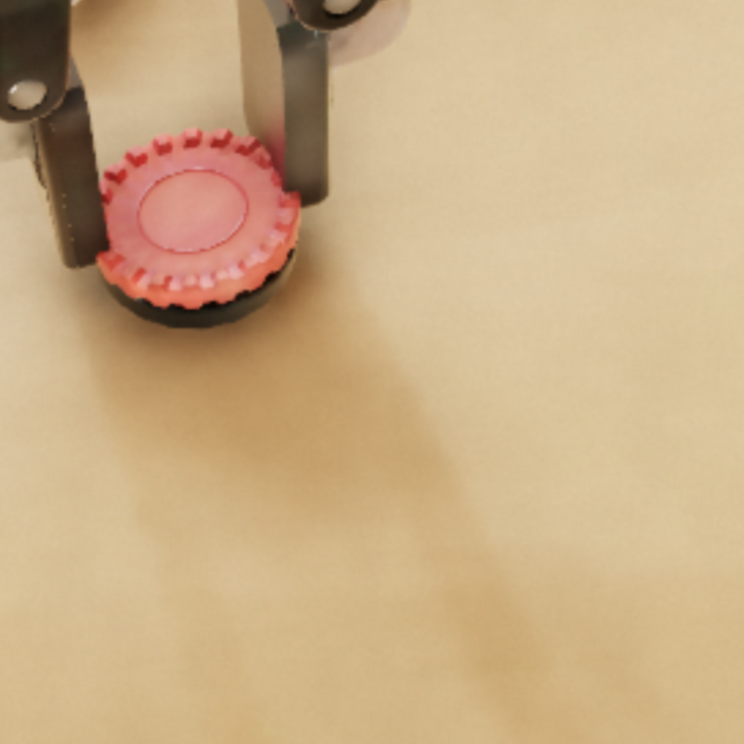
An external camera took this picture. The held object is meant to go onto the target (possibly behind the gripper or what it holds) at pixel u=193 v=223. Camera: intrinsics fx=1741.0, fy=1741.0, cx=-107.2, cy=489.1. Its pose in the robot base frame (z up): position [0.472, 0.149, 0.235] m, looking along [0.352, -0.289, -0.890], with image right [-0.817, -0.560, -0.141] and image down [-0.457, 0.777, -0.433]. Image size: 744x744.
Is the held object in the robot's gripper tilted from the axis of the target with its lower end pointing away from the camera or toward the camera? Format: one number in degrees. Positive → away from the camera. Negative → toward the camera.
-6.5

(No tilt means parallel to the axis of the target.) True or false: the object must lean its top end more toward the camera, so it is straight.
True

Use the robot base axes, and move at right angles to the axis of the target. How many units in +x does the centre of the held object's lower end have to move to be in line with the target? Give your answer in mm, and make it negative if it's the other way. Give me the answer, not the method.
1

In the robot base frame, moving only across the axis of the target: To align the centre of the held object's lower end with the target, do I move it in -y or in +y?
-y

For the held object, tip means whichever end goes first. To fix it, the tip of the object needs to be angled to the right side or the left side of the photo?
It needs to be angled to the left side.

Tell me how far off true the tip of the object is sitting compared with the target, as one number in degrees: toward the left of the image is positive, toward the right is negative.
-6.3°

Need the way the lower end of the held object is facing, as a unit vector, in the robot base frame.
[-0.15, 0.05, -0.99]

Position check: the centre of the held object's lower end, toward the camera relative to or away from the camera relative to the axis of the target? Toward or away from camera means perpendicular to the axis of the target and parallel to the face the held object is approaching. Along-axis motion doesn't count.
toward

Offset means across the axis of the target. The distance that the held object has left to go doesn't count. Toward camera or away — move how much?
3 mm away from the camera.

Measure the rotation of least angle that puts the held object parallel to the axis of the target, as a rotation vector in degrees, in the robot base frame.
[-3, -9, 0]

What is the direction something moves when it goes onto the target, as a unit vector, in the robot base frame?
[0.00, 0.00, -1.00]

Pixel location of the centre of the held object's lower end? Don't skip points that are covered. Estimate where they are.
[194, 227]

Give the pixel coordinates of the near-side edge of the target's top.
[191, 312]

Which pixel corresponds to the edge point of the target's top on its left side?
[89, 224]

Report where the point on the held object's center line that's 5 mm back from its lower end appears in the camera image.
[191, 206]

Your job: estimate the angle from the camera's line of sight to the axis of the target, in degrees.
34.2 degrees

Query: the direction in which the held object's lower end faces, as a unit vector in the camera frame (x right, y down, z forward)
[0.24, 0.53, 0.81]

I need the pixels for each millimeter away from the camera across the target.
5.4

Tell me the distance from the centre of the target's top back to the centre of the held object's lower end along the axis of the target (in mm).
3 mm

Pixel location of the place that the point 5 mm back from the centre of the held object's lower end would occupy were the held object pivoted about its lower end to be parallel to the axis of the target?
[194, 208]

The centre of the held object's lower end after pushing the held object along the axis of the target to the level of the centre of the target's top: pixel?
[193, 239]
